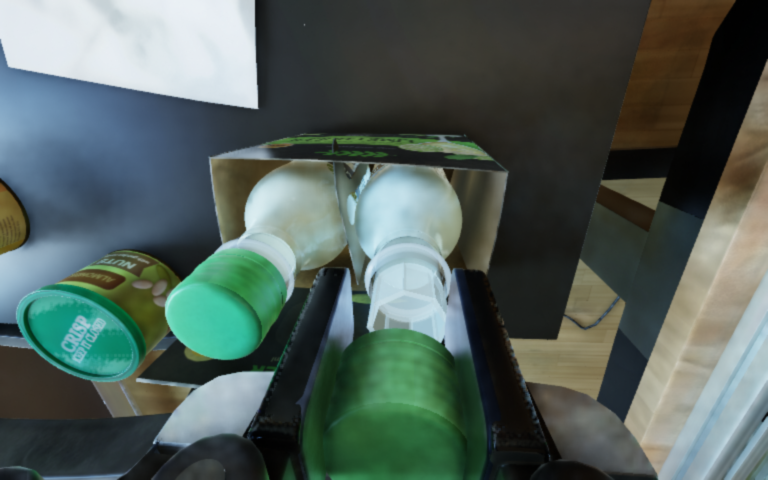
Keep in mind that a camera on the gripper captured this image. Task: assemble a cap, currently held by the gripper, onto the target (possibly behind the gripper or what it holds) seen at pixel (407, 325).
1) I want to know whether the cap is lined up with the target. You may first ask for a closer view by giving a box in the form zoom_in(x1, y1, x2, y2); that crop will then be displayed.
zoom_in(250, 180, 550, 480)
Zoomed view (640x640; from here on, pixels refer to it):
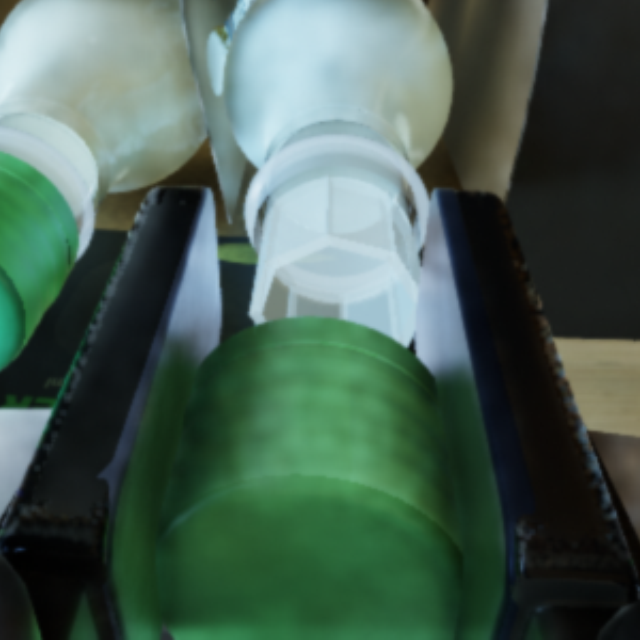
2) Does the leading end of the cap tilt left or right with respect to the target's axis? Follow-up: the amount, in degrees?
0°
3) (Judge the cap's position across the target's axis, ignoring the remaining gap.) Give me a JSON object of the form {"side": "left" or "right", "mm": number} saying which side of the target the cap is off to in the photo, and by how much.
{"side": "left", "mm": 2.2}
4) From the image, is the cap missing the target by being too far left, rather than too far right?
Yes
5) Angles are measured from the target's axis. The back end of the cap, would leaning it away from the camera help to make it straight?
Yes
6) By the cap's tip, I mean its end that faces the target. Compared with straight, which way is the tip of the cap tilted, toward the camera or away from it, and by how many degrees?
Away from the camera, 3°
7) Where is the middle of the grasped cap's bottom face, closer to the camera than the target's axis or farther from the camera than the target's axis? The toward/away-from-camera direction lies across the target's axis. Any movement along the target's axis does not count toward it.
Farther
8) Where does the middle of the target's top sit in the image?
(336, 309)
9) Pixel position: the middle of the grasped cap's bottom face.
(314, 422)
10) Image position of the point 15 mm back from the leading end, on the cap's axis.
(307, 573)
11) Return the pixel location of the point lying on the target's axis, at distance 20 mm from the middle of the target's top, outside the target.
(337, 459)
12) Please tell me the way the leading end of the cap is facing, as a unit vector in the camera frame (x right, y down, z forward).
[0.07, -0.37, 0.92]
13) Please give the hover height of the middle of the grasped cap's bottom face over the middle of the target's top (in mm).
14.7 mm
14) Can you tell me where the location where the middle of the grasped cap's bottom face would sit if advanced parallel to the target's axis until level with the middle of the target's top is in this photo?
(317, 320)
